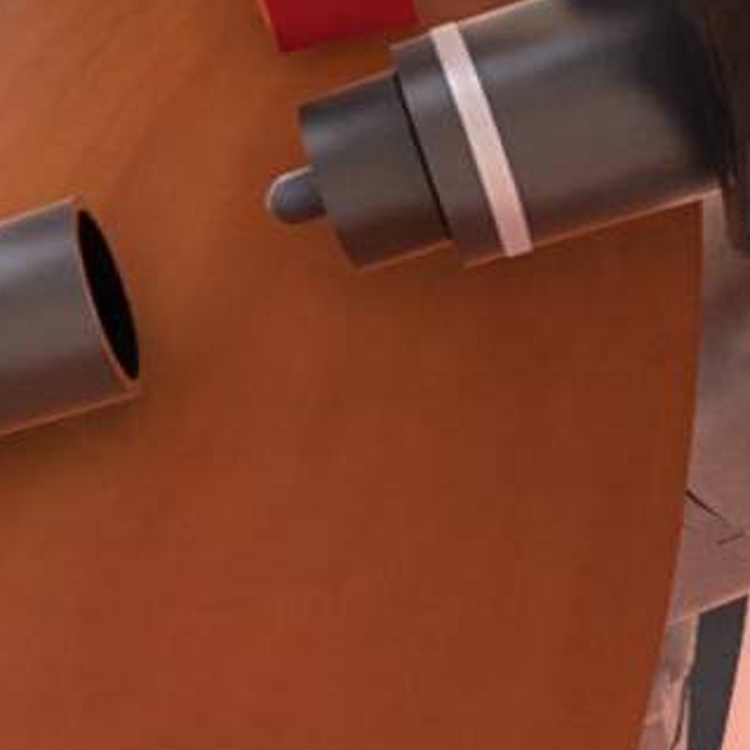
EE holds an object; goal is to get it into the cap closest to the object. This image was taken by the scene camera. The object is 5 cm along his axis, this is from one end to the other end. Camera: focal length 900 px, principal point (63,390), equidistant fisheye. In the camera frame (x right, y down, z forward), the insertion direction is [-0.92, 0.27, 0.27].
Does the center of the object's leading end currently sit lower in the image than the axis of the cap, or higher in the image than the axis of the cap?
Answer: Higher

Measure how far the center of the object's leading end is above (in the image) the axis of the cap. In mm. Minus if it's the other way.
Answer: 3

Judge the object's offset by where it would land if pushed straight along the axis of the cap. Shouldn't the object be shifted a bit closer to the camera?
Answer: No

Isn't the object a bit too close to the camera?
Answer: Yes

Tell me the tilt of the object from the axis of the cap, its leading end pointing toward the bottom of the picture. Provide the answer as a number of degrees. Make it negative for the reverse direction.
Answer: 1.5

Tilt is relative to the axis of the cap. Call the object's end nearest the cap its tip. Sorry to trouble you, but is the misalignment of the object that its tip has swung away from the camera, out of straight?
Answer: Yes

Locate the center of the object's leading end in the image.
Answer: (269,209)

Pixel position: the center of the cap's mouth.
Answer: (109,294)

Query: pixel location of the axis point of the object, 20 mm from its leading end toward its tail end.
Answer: (468,143)

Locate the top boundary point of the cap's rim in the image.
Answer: (81,208)

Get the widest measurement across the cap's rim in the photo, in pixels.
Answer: 180

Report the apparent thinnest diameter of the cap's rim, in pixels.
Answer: 35

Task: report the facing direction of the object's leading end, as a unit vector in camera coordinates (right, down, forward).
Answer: [-0.83, 0.24, 0.50]

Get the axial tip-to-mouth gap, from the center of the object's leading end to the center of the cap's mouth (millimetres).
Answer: 18

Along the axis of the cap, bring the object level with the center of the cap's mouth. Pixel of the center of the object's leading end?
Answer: (95,264)

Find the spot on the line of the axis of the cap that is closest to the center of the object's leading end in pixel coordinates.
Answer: (279,242)

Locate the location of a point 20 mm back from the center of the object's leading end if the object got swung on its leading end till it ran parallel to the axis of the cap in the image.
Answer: (464,151)

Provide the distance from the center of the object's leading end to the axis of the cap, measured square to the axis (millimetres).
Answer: 4
